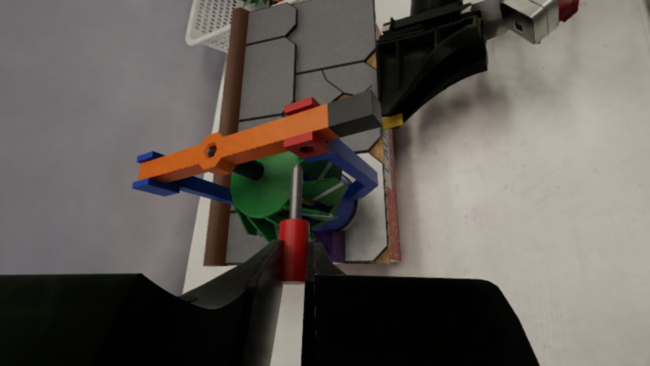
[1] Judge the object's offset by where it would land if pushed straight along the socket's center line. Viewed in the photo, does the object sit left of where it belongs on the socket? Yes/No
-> Yes
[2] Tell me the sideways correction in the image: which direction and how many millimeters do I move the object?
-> Right, 4.9 mm
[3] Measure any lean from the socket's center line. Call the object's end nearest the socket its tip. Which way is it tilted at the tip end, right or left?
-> right
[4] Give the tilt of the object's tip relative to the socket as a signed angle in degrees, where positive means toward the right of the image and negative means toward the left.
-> +2°
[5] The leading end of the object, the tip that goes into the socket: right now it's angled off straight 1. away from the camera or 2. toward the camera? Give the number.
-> 1
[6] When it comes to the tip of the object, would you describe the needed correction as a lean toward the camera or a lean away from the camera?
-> Toward
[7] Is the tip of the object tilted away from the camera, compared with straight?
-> Yes
